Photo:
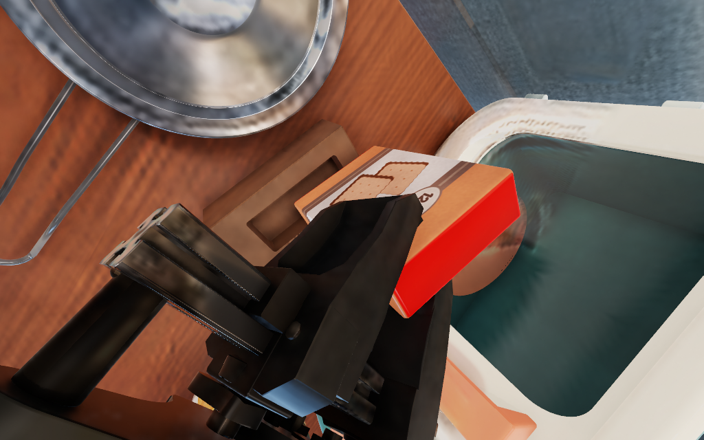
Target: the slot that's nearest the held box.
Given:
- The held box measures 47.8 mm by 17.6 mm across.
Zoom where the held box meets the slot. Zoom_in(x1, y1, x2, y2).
zoom_in(210, 20, 520, 330)
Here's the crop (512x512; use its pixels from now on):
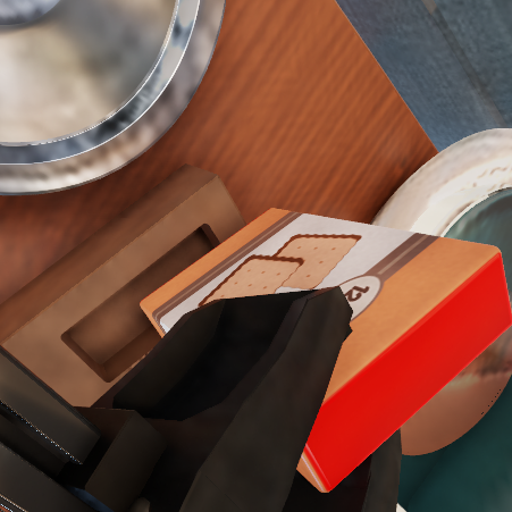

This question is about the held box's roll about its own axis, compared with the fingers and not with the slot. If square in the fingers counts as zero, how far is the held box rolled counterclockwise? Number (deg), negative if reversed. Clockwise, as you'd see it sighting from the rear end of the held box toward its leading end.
-6

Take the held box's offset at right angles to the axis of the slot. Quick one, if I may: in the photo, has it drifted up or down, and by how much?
Up, 7.1 mm

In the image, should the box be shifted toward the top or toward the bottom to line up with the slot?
Toward the bottom

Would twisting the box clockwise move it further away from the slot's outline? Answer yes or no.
Yes

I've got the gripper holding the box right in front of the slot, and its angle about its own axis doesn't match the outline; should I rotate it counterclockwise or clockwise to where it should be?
Rotate it 5° counterclockwise.

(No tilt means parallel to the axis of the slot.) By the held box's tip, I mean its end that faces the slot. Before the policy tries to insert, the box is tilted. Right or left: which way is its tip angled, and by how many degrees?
Left, 3 degrees

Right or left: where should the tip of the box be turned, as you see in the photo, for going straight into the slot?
right

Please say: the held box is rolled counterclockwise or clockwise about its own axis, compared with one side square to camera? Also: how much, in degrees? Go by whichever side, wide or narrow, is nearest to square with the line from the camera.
32° clockwise

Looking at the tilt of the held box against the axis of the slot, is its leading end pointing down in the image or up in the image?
down

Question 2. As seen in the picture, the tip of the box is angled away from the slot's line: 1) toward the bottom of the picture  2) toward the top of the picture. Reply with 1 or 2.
1
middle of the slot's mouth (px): [155, 305]
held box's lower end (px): [220, 276]
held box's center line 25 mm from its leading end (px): [264, 298]
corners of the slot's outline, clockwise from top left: [58, 337], [206, 221], [242, 277], [107, 384]
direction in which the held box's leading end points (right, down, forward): [-0.46, -0.30, 0.83]
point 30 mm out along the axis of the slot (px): [192, 350]
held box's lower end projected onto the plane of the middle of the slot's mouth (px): [214, 272]
